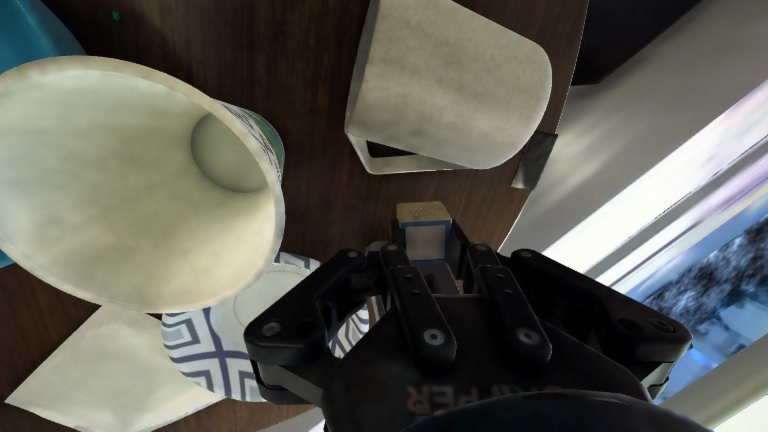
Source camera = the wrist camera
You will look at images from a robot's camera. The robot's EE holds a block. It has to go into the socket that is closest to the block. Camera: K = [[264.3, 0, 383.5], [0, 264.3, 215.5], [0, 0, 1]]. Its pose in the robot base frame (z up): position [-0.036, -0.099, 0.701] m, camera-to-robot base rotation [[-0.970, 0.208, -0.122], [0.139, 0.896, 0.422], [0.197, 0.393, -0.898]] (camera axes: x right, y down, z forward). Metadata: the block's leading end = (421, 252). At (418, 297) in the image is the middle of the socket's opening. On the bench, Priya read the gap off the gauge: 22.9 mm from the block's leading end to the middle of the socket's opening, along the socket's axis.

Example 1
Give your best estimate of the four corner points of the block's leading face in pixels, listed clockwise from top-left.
(397, 242), (439, 240), (450, 264), (400, 266)

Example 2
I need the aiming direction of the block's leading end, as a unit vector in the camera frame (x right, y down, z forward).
[0.04, 0.92, 0.40]

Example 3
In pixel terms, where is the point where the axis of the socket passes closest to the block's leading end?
(419, 275)

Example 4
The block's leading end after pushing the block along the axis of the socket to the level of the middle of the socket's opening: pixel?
(420, 274)

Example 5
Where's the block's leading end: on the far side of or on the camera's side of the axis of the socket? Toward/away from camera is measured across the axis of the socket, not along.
Far side

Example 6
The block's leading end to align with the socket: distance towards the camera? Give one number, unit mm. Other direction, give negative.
19

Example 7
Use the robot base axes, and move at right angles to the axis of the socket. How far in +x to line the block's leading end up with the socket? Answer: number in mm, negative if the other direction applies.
8

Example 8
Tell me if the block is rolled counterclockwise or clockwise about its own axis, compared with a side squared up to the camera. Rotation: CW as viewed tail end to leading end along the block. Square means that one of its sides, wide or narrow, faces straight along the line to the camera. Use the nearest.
Counterclockwise

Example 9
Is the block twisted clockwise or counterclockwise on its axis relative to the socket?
Clockwise

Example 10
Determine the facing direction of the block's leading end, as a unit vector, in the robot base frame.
[0.10, 0.99, 0.01]

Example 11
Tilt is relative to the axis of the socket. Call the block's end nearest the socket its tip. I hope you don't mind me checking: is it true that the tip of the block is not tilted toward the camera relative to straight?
No

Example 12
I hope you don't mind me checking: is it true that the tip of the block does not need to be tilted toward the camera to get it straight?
Yes

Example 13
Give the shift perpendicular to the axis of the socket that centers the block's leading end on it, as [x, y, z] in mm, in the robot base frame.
[7.7, 4.0, 16.7]

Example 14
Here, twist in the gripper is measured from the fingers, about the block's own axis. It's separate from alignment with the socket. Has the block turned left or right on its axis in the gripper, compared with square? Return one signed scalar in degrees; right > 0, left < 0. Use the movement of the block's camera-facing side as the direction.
0.5

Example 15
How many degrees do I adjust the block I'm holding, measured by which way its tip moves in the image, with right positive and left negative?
-1.9°

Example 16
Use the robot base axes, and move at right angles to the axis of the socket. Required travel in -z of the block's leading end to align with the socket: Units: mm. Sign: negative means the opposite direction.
-17

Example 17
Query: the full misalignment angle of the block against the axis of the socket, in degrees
15.6
